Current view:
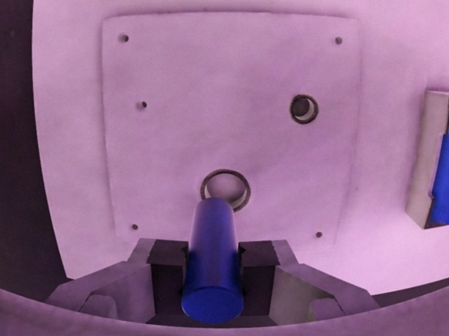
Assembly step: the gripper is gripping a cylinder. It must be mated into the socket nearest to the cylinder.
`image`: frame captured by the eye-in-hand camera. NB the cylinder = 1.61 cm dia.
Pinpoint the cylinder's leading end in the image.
(213, 214)

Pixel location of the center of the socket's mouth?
(225, 192)

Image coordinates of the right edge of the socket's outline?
(246, 195)

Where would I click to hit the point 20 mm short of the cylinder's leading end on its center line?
(213, 243)

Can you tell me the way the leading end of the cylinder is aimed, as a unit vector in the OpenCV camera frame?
[0.03, -0.18, 0.98]

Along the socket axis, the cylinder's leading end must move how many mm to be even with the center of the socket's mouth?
15.0 mm

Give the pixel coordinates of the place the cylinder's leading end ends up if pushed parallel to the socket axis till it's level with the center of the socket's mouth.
(216, 197)

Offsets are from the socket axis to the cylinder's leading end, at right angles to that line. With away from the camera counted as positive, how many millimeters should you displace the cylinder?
-3.0 mm

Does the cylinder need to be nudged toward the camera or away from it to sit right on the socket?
Toward it

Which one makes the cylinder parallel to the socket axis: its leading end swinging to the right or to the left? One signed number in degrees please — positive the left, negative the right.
-4

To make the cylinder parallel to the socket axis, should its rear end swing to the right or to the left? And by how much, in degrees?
4° left

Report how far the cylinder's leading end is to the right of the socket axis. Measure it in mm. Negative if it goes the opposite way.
-3.6

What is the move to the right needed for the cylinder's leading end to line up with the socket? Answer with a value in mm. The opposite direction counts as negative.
3.6

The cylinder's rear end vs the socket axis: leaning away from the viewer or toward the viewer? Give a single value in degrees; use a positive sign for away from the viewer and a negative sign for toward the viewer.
1
